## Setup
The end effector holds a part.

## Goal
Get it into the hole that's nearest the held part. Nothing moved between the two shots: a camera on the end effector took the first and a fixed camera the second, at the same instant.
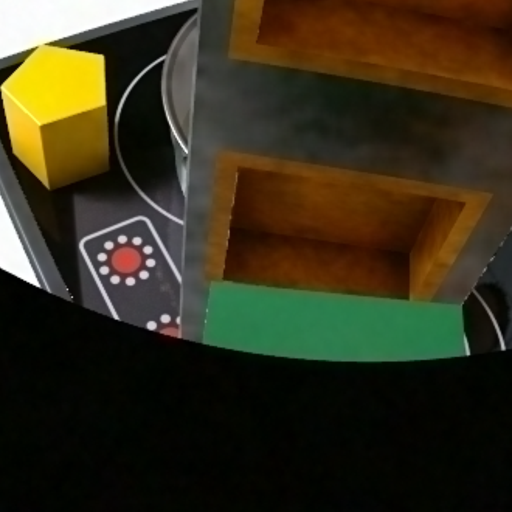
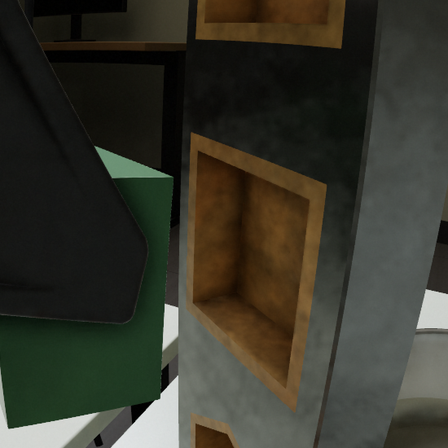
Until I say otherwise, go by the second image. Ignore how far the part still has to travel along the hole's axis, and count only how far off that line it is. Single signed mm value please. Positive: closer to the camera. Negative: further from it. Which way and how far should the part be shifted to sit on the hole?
-1.3

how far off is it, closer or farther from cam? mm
closer, 1.3 mm

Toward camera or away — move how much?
1.3 mm away from the camera.

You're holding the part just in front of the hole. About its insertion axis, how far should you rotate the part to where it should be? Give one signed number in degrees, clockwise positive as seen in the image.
+4°

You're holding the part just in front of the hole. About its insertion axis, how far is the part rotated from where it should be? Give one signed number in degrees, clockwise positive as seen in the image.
-4°

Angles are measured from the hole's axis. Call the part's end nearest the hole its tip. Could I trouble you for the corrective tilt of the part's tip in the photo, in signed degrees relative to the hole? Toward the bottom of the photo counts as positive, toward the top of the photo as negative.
-5°

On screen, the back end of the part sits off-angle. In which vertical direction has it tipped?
Up

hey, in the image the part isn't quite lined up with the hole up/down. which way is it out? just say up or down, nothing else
up

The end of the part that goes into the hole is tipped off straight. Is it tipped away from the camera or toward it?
away

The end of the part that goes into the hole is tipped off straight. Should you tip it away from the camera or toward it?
toward

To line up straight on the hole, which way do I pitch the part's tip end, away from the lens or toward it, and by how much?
Toward the lens, 3°
